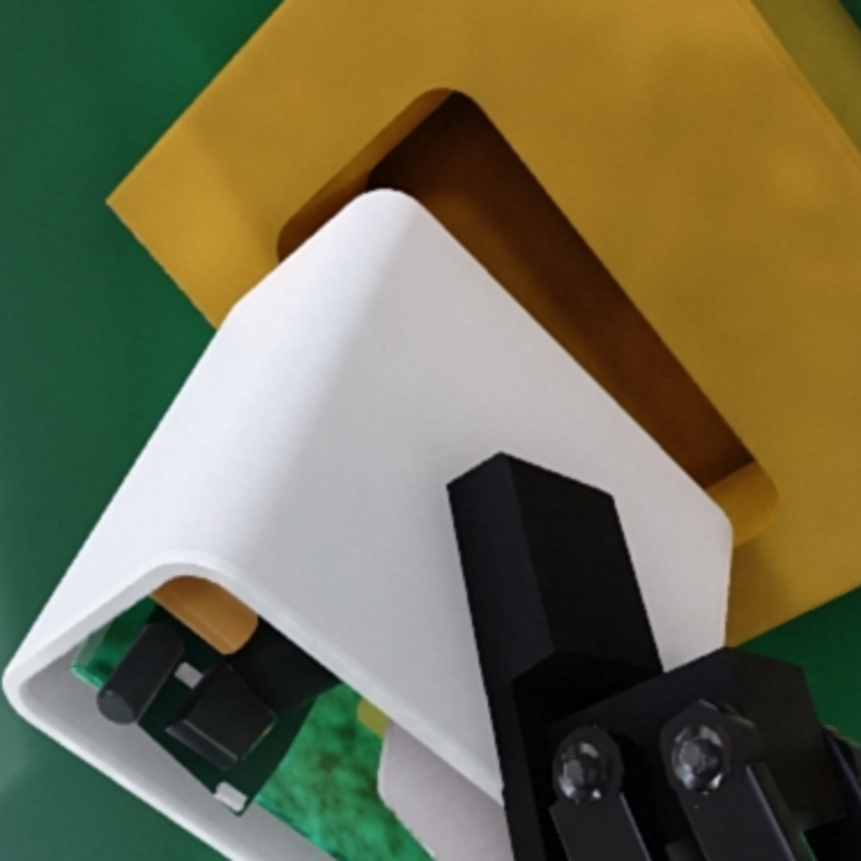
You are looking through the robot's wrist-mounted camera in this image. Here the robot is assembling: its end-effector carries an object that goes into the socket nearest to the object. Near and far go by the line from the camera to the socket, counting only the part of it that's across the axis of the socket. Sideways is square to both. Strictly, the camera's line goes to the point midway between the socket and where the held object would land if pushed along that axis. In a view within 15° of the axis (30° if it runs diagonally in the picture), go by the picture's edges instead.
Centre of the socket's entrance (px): (522, 376)
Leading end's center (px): (488, 426)
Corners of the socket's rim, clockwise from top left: (259, 246), (448, 66), (798, 513), (582, 630)
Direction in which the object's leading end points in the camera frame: [0.20, -0.66, 0.72]
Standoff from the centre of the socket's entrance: 7 mm
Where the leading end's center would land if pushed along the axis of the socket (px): (508, 401)

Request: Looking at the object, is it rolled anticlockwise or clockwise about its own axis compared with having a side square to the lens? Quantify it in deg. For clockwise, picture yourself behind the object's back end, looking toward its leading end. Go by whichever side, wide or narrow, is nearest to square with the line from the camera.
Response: Clockwise, 31.8°

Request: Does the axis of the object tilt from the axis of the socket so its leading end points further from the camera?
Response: No

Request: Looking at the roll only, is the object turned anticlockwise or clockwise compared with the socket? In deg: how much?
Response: Clockwise, 1.1°

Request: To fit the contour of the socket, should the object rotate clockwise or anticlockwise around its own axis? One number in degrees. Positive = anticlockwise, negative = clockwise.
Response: 1.1

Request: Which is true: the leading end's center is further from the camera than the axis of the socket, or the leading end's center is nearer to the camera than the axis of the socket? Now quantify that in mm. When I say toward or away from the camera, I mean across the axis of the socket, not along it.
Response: Further, 4 mm

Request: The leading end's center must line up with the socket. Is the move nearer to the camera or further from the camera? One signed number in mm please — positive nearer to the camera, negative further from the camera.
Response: 4

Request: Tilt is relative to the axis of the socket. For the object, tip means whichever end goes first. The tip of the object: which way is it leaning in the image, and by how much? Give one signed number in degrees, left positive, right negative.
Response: 13.1°
